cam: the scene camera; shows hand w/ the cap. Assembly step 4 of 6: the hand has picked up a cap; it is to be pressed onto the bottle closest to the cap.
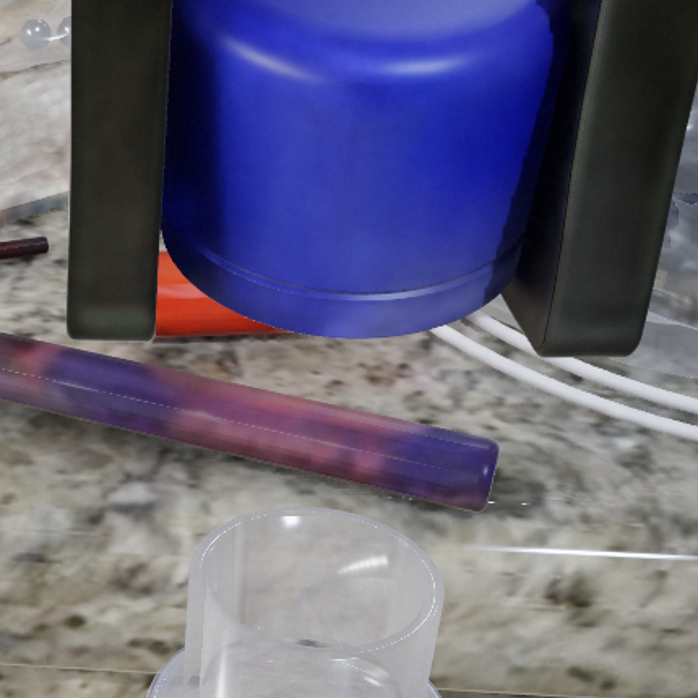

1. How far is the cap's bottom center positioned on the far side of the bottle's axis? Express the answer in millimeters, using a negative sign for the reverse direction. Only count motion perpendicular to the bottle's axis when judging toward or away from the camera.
+0.2
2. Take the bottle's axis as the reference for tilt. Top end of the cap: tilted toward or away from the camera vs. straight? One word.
toward
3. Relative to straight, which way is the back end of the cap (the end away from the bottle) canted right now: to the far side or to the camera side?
Camera side
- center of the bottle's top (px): (315, 577)
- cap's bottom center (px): (339, 225)
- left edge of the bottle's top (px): (189, 561)
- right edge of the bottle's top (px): (445, 594)
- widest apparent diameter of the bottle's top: 255 px
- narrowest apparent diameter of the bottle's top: 151 px
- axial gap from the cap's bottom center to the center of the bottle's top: 37.6 mm
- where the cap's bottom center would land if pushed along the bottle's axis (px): (297, 573)
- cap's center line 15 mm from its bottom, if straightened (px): (361, 49)
